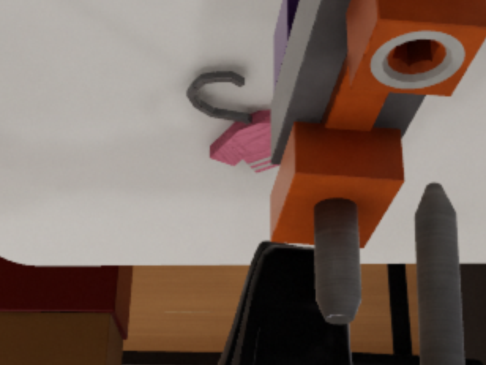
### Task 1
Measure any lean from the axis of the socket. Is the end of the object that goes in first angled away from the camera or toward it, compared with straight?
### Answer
toward
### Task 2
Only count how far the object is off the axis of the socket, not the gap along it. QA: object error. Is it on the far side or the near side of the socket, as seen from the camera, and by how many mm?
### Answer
Near side, 1.7 mm
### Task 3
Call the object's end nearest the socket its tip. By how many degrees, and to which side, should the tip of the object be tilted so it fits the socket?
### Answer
3° to the left
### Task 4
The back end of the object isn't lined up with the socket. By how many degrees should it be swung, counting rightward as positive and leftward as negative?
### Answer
+3°
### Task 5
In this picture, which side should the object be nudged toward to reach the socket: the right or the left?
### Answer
It should be nudged toward the left.
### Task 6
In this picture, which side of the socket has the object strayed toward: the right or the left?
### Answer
It has strayed toward the right.
